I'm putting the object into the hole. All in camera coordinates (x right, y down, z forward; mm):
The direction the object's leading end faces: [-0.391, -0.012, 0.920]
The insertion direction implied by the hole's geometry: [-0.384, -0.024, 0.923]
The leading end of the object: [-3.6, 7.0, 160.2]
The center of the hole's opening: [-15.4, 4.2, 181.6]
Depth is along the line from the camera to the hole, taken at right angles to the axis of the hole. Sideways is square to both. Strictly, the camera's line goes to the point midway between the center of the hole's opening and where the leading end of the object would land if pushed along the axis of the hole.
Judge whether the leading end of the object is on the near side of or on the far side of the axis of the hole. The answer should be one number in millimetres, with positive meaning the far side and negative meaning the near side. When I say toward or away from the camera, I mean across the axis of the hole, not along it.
3
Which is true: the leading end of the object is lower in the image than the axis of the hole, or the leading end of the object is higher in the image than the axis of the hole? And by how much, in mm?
Lower, 2 mm
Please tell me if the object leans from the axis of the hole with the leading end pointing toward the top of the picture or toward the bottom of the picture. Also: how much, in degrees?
Down, 1 deg
